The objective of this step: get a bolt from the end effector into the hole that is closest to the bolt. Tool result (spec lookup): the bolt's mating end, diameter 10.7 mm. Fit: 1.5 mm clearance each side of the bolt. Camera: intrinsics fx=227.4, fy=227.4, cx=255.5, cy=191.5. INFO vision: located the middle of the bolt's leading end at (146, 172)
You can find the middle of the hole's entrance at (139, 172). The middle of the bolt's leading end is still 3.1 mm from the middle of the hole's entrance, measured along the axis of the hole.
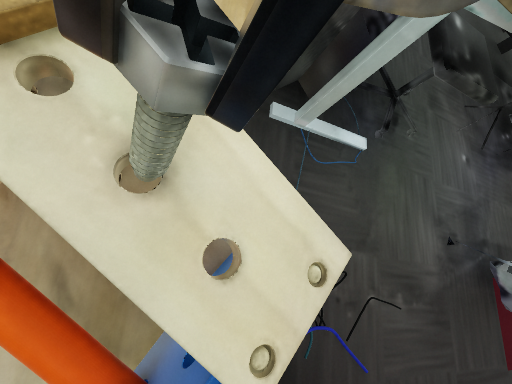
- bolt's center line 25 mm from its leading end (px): (159, 126)
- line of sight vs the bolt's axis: 26 deg
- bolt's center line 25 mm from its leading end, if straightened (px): (143, 139)
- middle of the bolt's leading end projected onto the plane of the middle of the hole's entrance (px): (146, 174)

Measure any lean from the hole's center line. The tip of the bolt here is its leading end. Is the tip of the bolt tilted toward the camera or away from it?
toward

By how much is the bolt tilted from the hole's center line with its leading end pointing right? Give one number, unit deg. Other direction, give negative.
-9

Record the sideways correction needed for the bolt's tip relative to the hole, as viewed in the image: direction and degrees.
Right, 9°

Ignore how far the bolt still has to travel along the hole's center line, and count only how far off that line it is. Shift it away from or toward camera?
Away

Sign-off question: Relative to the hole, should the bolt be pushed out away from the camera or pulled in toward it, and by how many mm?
Out away from the camera, 1.1 mm
